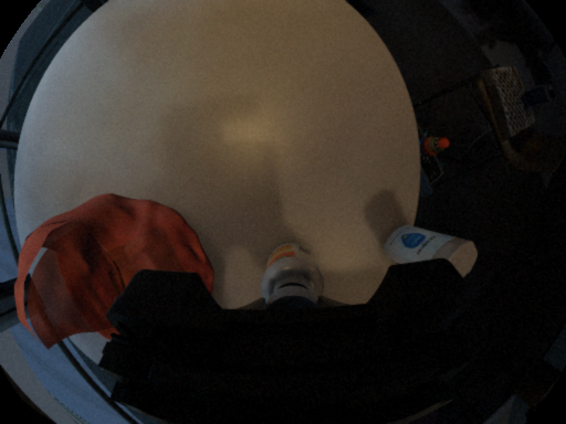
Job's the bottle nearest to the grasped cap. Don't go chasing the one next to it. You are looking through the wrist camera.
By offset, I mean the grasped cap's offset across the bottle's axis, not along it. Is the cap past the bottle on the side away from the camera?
Yes
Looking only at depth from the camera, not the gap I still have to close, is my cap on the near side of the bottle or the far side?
It's on the far side.
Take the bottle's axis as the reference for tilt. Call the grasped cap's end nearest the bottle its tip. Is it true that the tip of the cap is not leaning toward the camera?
No
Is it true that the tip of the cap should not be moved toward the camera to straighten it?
Yes
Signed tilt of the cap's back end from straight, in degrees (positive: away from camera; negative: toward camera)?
+6.9°
